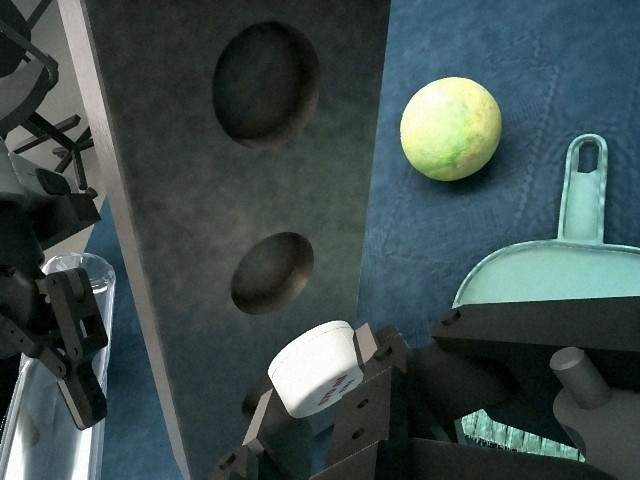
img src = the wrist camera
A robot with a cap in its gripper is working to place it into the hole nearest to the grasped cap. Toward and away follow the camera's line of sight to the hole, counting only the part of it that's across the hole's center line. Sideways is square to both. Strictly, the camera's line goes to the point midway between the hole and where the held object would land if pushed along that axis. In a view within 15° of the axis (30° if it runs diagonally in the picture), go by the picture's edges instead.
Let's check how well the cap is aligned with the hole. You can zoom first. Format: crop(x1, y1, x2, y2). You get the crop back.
crop(120, 180, 400, 460)
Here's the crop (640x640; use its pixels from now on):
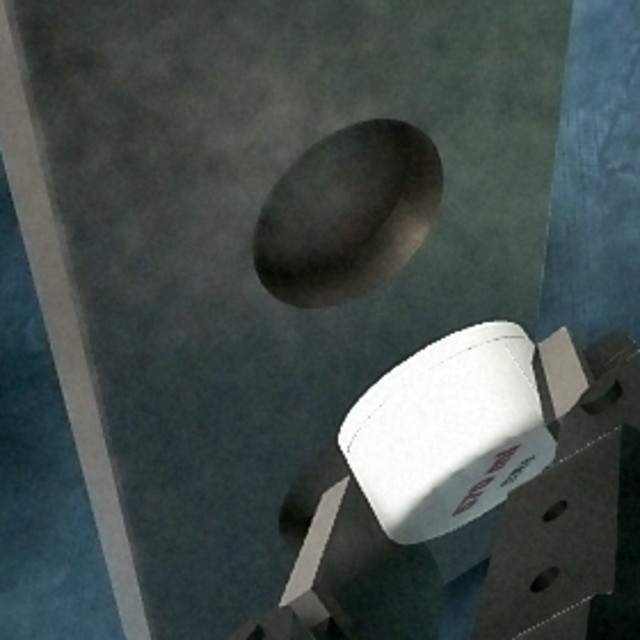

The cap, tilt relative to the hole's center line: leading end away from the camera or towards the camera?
Towards

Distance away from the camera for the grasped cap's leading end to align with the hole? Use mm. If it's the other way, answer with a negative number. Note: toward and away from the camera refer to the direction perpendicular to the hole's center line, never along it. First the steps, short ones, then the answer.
Leading end at [432, 386], hole at [353, 216]
Gap along the axis ≈ 29.1 mm
Pushed straight in, it lands at [337, 279]
Its miss has a component of 34.7 px away from the camera
Scale that way ≈ 3.98 px/mm
Offset = 34.7 / 3.98 = 8.7 mm
=> -8.7

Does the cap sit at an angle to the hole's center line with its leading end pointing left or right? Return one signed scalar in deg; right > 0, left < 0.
10

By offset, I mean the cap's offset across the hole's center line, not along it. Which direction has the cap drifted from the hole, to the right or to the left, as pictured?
It has drifted to the left.

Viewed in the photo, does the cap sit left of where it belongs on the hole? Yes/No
Yes

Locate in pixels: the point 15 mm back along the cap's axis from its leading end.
[483, 471]

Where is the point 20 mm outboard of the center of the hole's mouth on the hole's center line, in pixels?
[419, 284]

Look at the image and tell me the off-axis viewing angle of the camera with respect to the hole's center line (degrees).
47°

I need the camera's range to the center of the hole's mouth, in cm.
16.8 cm

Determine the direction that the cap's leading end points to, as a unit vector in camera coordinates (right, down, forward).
[-0.51, -0.69, 0.51]

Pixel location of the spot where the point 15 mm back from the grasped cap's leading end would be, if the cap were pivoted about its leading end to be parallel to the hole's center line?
[491, 452]

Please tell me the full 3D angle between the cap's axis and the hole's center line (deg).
17°
